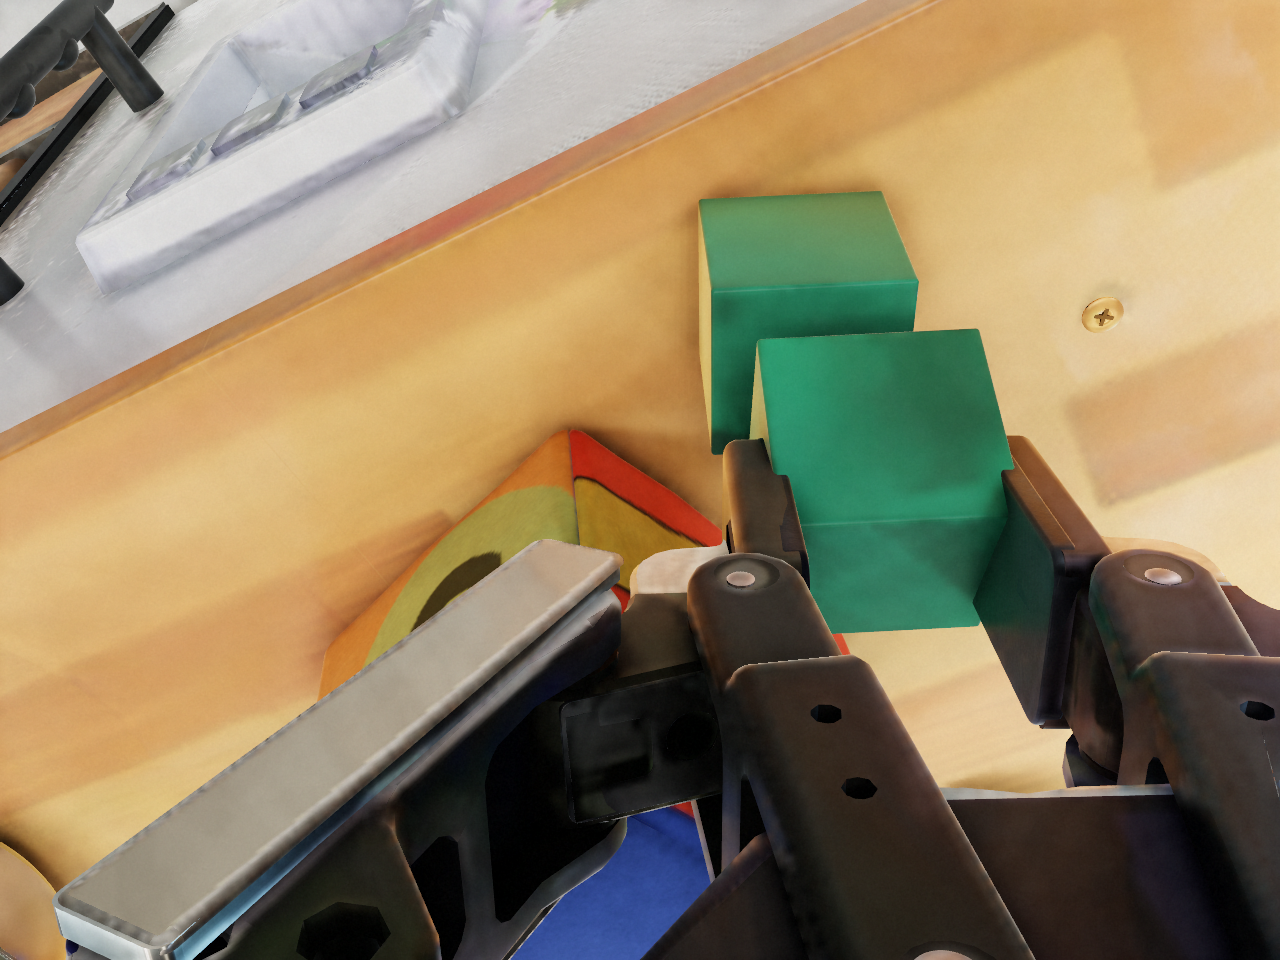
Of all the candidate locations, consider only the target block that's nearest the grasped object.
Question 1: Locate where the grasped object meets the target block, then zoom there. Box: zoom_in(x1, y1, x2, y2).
zoom_in(710, 200, 1160, 650)
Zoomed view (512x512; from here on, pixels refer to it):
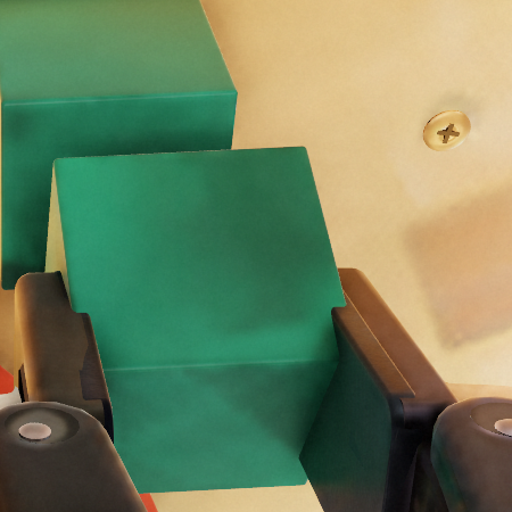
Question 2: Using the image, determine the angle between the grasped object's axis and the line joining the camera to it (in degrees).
54°
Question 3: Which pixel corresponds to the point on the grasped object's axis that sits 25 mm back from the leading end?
(195, 401)
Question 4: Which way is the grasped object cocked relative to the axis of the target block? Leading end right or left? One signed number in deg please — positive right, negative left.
4
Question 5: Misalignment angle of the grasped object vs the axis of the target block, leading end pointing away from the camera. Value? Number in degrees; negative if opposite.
-18
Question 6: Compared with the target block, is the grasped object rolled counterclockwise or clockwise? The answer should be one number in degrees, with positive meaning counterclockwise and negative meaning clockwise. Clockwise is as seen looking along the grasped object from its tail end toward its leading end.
0
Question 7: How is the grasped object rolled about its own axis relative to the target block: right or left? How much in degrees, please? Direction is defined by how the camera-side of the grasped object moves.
0°
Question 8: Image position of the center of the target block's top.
(114, 196)
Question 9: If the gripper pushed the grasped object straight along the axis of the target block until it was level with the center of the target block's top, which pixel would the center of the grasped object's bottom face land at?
(153, 186)
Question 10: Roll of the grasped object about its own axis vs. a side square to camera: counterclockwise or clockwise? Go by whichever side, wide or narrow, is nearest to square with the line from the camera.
clockwise
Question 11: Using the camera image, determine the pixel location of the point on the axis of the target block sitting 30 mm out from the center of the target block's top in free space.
(150, 343)
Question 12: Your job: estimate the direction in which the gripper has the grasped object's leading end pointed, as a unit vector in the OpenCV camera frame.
[-0.04, -0.83, 0.56]
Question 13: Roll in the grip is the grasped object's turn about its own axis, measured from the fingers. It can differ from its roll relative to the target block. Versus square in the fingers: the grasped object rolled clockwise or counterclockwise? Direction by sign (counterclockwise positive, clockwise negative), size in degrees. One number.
0
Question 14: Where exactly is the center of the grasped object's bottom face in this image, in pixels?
(165, 227)
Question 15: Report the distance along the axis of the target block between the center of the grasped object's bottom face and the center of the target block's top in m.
0.0093 m
